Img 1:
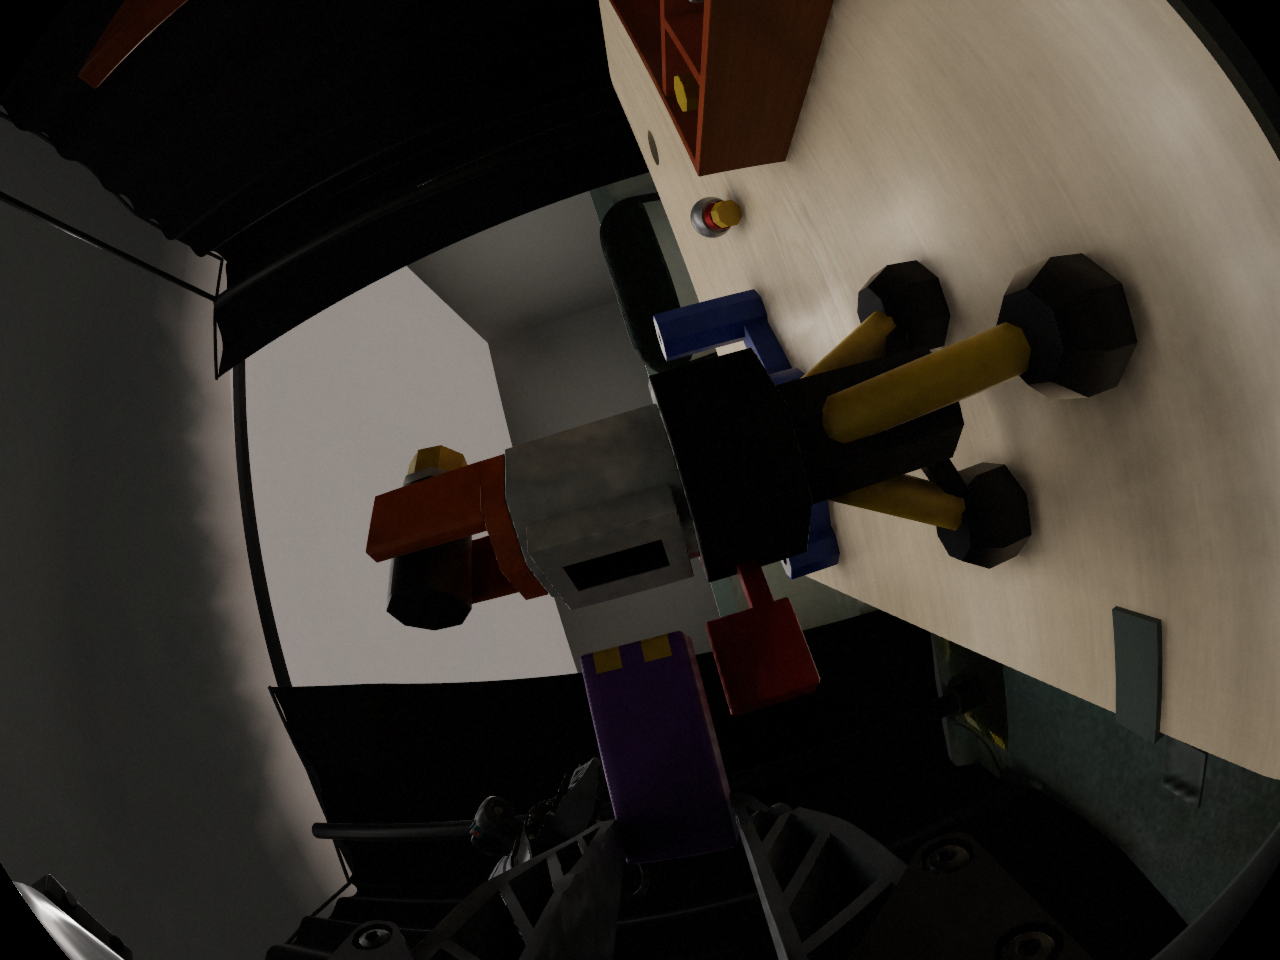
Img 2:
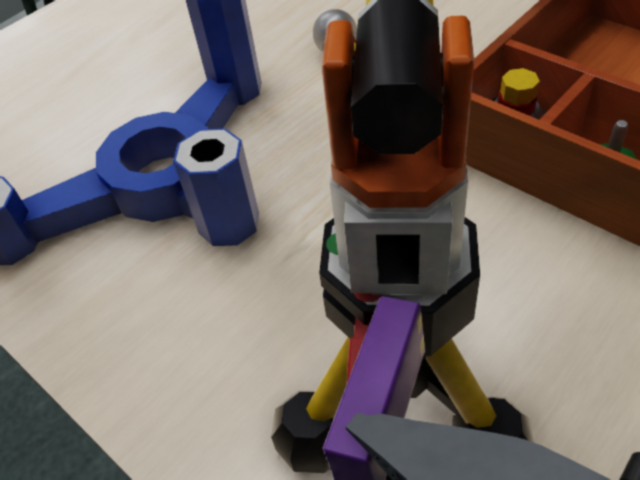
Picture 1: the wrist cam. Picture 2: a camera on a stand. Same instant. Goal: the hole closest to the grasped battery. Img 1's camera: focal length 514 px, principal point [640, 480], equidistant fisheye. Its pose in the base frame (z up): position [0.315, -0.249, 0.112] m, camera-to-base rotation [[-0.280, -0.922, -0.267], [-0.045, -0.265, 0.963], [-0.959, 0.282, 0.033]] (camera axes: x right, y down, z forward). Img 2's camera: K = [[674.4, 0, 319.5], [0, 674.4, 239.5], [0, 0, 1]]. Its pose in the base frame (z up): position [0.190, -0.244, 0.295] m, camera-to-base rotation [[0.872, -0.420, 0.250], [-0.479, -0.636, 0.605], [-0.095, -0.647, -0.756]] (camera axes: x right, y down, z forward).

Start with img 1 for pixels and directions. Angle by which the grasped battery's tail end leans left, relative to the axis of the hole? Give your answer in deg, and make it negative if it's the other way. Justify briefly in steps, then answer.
Leading end at [635, 644]
30 mm back along its center line: [666, 772]
If it were straight, that would be at [663, 772]
The difference has a component of 2.5 px right
At about 4.77 px/mm, that's 2.5 / 4.77 = 0.5 mm
Its tail end leans asin(0.5 / 30) = 1° that way, so its leading end points left
=> -1
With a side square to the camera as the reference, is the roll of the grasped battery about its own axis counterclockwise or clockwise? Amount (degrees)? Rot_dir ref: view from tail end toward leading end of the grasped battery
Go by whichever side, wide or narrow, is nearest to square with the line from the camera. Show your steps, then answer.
Across its leading end, its midline runs from [586, 656] to [686, 631]
Square to the camera, that would run from [583, 655] to [687, 632]
So it's rolled about 13° counterclockwise
=> counterclockwise, 13°
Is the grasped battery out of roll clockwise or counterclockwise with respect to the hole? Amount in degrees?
counterclockwise, 5°
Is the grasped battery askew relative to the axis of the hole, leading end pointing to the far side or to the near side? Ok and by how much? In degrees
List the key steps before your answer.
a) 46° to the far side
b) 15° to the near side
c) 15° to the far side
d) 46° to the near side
If it were straight, the grasped battery would be seen about 67° from end-on
It's seen about 82° from end-on
Its tail end leans 82 - 67 = 15° to the far side, so its leading end points to the near side
=> b
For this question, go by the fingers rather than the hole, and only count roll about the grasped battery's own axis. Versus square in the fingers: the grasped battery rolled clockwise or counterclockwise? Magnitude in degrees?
counterclockwise, 5°
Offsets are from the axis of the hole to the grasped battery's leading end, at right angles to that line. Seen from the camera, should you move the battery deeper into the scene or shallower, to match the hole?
Deeper
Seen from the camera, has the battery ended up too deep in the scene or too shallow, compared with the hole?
Too shallow
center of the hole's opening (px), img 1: [617, 566]
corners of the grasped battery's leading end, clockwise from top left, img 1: [577, 655], [682, 628], [690, 633], [594, 658]
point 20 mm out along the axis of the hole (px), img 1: [632, 637]
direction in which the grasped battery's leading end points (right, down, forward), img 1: [-0.22, -0.88, 0.43]
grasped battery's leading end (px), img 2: [403, 322]
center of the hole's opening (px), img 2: [398, 260]
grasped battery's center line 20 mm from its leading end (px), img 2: [384, 379]
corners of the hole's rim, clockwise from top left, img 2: [375, 234], [420, 234], [419, 284], [377, 284]
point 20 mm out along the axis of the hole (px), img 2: [397, 313]
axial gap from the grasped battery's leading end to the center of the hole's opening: 22.7 mm
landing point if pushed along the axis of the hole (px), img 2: [404, 261]
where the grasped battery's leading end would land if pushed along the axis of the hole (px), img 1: [618, 562]
